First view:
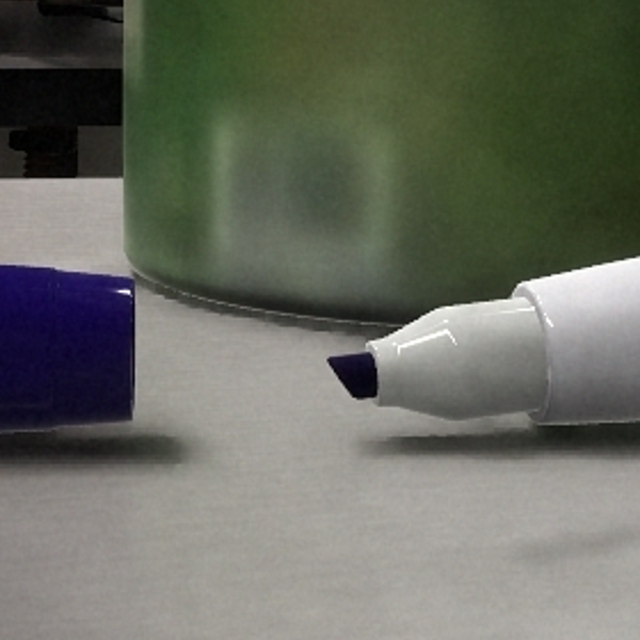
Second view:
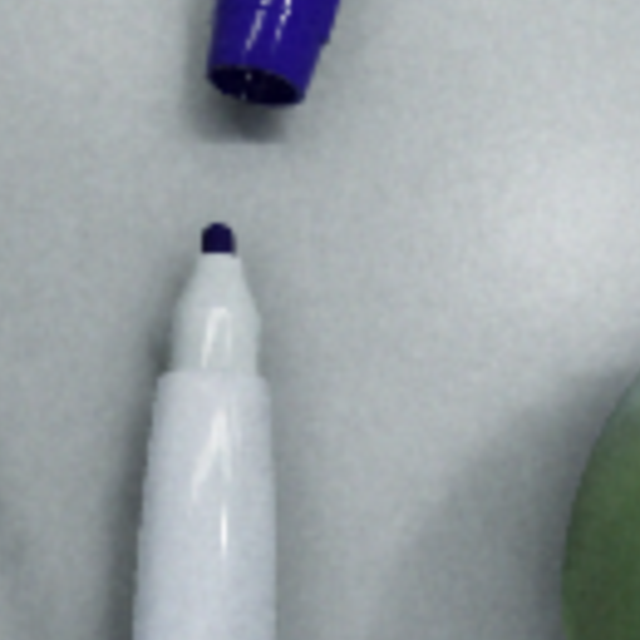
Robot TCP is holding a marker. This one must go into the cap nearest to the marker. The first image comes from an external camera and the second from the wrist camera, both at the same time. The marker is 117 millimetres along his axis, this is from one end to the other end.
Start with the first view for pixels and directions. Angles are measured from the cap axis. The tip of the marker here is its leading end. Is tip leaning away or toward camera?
toward
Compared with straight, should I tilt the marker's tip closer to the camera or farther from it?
Farther from the camera.
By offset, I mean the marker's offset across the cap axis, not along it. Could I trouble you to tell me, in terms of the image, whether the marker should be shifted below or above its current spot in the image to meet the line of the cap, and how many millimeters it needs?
Above, 2 mm
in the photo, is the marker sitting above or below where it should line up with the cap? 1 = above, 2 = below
2
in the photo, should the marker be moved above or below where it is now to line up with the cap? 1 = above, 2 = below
1
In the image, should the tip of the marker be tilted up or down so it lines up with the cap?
up
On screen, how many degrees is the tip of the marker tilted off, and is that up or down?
8°, down
